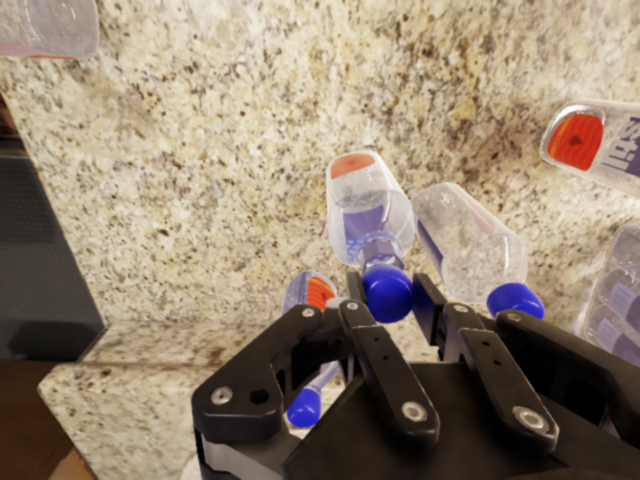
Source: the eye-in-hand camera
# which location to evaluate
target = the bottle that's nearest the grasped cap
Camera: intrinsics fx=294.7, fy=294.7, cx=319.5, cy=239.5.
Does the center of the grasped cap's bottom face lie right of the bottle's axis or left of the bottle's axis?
Left

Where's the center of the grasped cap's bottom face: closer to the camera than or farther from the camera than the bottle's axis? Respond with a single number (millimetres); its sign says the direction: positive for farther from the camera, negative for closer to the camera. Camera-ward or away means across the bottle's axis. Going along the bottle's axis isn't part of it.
4.5

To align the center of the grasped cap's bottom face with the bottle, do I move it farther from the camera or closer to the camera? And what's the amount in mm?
4.5 mm closer

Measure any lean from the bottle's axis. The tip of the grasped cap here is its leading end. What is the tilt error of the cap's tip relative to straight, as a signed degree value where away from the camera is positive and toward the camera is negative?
+20°

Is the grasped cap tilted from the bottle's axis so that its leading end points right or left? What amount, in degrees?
5° left

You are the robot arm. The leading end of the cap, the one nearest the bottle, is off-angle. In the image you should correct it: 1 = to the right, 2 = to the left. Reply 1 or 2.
1
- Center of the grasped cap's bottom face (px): (381, 287)
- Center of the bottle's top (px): (383, 270)
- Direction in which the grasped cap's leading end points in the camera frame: [0.03, -0.17, 0.99]
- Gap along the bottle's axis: 10.2 mm
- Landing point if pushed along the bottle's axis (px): (379, 277)
